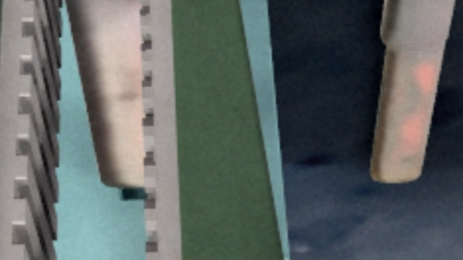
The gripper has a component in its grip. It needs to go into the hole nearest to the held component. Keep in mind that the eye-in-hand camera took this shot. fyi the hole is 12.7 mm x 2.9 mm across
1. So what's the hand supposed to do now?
Swing the component's rear end 8° away from the camera, pivoting on its leading end. Turn it 3° clockwise, as seen from its rear end. Shift the component 3.2 mm right and 0.5 mm toward the camera. Then push it straight in.
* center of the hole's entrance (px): (157, 191)
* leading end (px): (137, 184)
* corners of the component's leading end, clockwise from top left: (107, 182), (167, 177), (167, 186), (107, 191)
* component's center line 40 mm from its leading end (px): (118, 49)
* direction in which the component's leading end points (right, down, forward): [0.07, 0.59, 0.80]
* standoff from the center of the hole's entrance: 1.8 mm
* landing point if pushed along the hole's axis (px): (138, 191)
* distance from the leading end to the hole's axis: 3.2 mm
